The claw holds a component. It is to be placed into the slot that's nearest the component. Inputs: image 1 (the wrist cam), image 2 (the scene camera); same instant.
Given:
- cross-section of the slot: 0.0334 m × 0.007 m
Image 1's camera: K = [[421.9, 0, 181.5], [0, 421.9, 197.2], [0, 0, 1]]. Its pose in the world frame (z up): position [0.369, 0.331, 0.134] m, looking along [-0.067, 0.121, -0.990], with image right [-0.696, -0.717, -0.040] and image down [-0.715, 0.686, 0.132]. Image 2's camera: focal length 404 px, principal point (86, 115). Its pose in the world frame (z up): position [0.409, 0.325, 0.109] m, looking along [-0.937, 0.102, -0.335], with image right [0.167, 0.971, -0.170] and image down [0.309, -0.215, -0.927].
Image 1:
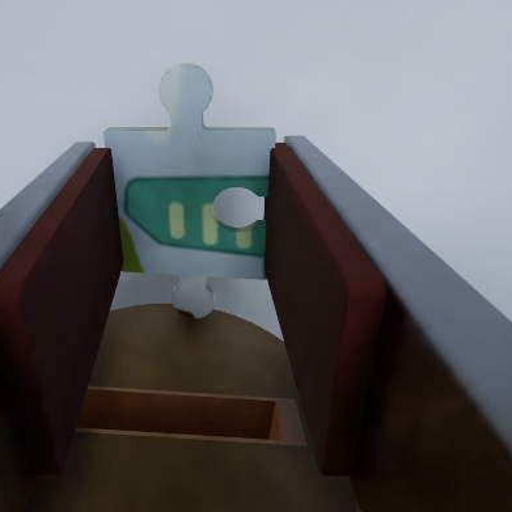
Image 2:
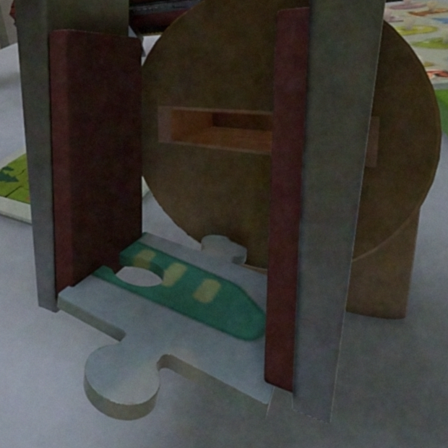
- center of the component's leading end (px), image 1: (193, 315)
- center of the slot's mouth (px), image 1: (170, 412)
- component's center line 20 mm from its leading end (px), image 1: (190, 228)
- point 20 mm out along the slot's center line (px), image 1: (176, 305)
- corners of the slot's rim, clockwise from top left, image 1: (67, 387), (275, 400), (284, 440), (54, 426)
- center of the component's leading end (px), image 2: (229, 242)
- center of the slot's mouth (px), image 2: (250, 131)
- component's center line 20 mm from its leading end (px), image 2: (196, 284)
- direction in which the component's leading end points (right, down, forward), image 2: [0.56, -0.08, 0.82]
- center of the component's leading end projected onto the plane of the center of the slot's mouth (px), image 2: (229, 241)
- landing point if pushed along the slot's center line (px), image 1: (193, 316)
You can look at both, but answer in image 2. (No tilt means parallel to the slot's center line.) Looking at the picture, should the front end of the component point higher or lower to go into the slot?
higher
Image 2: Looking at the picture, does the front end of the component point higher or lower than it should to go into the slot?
lower
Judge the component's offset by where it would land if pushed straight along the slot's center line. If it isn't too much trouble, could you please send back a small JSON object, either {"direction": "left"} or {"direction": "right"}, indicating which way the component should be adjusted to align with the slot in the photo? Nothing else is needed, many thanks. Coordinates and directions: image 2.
{"direction": "right"}
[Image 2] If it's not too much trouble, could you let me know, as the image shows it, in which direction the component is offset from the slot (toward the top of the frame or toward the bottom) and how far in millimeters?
Toward the bottom of the frame, 23 mm
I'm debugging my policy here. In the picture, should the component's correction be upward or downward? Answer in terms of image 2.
Upward
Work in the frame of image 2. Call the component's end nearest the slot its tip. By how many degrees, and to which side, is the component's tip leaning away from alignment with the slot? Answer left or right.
5 degrees, left
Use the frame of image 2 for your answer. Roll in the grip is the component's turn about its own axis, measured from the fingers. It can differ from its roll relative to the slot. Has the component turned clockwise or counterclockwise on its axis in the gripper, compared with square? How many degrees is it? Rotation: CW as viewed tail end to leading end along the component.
clockwise, 7°
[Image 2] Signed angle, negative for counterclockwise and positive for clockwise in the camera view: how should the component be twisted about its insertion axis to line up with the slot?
-7°
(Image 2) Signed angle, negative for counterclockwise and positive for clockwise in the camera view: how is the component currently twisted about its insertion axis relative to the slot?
7°
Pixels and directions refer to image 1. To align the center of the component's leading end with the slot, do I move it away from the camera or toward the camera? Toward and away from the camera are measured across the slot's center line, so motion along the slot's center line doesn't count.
toward
